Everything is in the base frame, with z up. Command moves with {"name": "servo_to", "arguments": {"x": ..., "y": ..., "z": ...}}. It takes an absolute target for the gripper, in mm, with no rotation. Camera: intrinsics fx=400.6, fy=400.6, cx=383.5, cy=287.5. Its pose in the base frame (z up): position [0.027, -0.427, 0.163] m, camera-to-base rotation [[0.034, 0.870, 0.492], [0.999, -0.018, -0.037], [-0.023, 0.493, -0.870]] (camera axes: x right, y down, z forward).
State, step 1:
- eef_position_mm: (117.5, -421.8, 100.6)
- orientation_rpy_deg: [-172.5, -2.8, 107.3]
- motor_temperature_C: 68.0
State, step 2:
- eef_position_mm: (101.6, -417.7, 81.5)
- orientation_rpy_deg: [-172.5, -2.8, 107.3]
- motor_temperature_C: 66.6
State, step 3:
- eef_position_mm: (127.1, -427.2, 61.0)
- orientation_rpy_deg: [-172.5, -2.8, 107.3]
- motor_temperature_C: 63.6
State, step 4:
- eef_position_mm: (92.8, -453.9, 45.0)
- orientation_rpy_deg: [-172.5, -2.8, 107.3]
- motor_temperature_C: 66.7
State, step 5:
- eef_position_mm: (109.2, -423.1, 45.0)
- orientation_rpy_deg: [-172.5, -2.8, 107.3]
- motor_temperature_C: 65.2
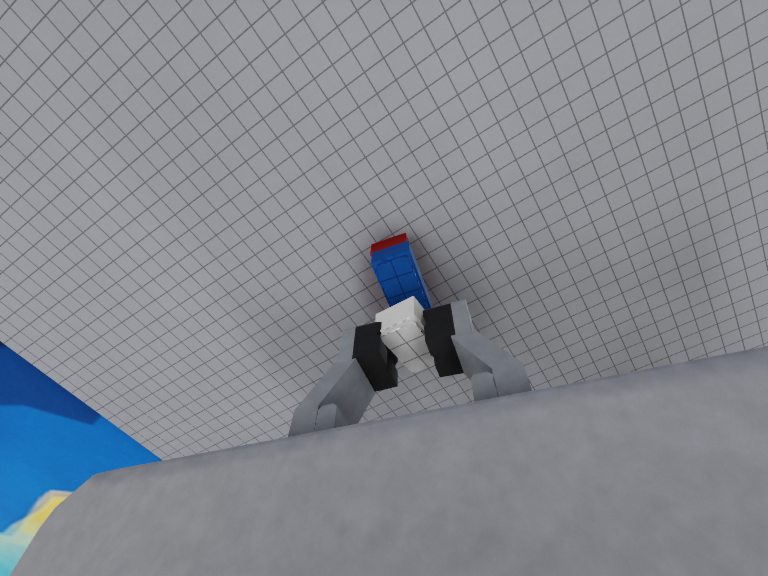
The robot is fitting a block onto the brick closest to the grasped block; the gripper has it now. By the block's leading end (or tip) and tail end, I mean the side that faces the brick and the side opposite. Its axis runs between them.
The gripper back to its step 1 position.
{"name": "servo_to", "arguments": {"x": 117.5, "y": -421.8, "z": 100.6}}
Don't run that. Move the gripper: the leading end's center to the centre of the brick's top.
{"name": "servo_to", "arguments": {"x": 112.4, "y": -423.1, "z": 29.0}}
